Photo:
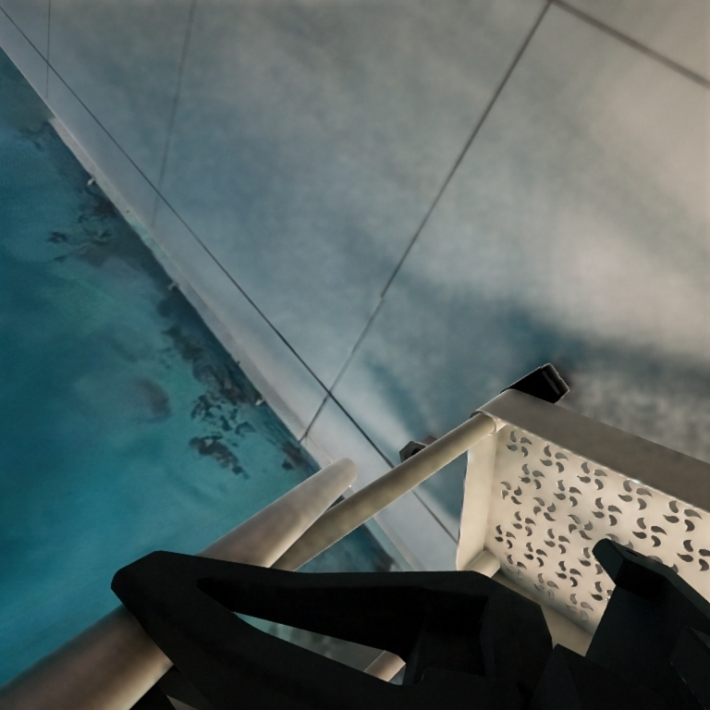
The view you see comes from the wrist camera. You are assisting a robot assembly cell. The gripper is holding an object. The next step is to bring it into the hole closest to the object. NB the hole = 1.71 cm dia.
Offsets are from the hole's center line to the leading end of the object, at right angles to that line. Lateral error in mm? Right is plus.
-9.3 mm
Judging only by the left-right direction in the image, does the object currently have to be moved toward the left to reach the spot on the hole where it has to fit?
No
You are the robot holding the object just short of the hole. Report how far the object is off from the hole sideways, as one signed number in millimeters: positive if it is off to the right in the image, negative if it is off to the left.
-9.3 mm
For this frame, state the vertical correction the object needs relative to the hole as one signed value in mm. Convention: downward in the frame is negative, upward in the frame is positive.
+6.4 mm
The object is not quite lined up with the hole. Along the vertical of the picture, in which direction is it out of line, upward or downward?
Downward
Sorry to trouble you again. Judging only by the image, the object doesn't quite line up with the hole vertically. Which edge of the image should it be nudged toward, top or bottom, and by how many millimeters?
Top, 6.4 mm
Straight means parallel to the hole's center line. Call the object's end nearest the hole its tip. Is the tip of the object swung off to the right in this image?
No.
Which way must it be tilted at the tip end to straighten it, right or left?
right
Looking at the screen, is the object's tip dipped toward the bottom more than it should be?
No
